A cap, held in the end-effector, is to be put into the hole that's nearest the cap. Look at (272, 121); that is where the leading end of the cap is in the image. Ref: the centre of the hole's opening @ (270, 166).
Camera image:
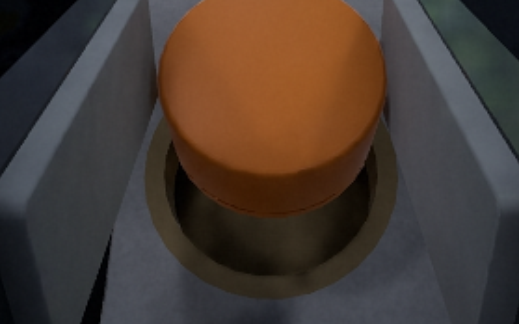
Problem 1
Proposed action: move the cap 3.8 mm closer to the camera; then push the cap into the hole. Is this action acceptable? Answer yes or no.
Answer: Yes. It's already straight, so go ahead.
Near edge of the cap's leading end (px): (277, 219)
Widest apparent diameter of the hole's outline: 213 px
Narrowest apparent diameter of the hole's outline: 202 px
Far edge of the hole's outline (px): (265, 73)
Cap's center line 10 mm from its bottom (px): (272, 92)
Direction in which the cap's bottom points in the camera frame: [0.02, 0.48, 0.87]
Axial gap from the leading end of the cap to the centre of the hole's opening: 10.7 mm
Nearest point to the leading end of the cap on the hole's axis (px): (268, 143)
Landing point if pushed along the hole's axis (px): (273, 146)
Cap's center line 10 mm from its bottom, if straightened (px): (271, 93)
